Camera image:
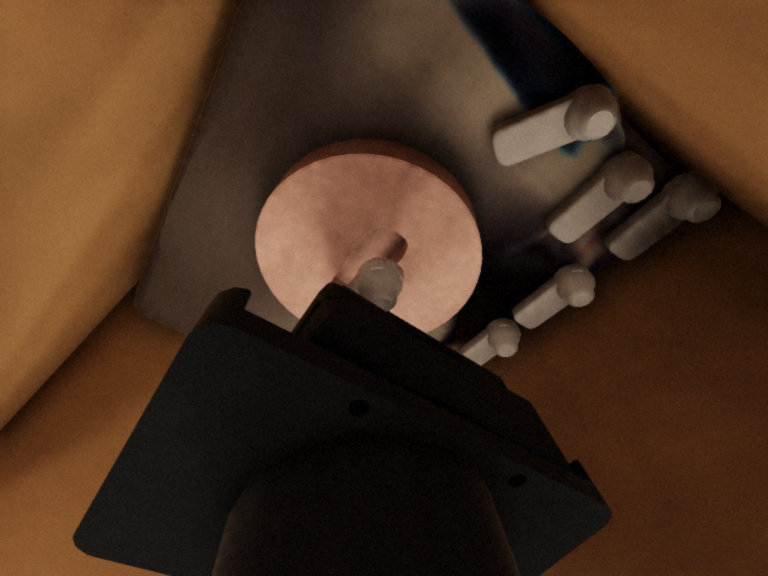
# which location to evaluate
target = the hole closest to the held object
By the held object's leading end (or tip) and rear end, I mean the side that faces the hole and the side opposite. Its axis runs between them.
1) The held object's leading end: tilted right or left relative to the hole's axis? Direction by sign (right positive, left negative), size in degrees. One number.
-7
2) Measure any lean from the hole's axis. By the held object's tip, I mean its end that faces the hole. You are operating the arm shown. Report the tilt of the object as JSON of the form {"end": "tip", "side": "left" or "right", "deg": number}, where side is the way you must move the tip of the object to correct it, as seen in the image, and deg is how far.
{"end": "tip", "side": "right", "deg": 7}
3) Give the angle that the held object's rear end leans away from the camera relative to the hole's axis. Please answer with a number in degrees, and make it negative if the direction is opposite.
6
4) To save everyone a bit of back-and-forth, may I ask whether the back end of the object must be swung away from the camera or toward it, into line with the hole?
Toward
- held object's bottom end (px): [362, 291]
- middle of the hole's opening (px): [367, 266]
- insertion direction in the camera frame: [0.07, -0.63, 0.78]
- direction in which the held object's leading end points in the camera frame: [-0.03, -0.72, 0.69]
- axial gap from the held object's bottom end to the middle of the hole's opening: 19 mm
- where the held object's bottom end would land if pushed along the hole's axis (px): [366, 266]
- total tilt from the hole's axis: 9°
